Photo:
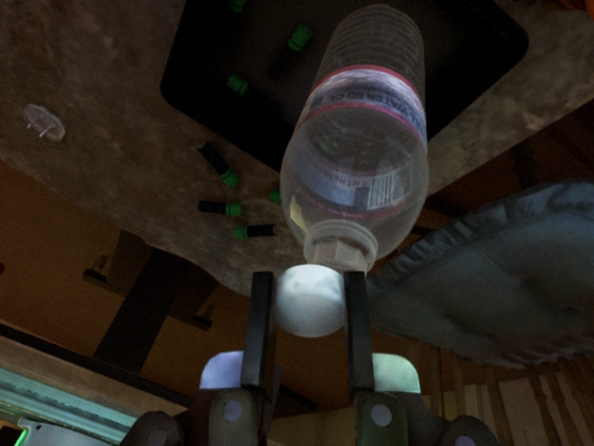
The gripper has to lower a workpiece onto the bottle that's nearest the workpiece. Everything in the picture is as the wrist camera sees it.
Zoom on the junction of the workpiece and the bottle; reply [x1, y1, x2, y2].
[250, 210, 400, 360]
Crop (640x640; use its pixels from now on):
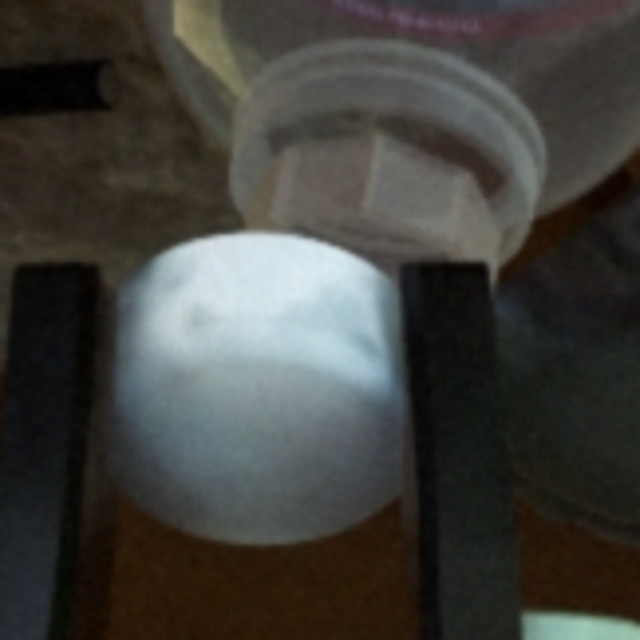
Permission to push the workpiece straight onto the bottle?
No. Tilt the workpiece's rear end 9 degrees left and 10 degrees farther from the camera, pivoting on its leading end. Shift the workpiece 7.4 mm right and 3.0 mm closer to the camera. Then push it straight on.
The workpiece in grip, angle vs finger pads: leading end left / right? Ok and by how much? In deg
0 degrees
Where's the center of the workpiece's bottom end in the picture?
(258, 346)
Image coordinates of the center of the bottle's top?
(361, 287)
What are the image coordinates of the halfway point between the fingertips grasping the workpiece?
(258, 322)
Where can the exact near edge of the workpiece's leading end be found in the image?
(274, 230)
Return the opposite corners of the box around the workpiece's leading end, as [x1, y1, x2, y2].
[97, 230, 421, 449]
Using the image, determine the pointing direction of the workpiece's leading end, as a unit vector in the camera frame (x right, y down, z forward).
[0.04, -0.62, 0.78]
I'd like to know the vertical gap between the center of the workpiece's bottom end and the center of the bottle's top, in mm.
5.9 mm
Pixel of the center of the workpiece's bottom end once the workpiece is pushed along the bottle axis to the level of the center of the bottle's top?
(271, 288)
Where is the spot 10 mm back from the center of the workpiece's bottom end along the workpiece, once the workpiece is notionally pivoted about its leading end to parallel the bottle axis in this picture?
(234, 453)
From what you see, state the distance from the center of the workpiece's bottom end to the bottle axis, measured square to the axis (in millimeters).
8.0 mm
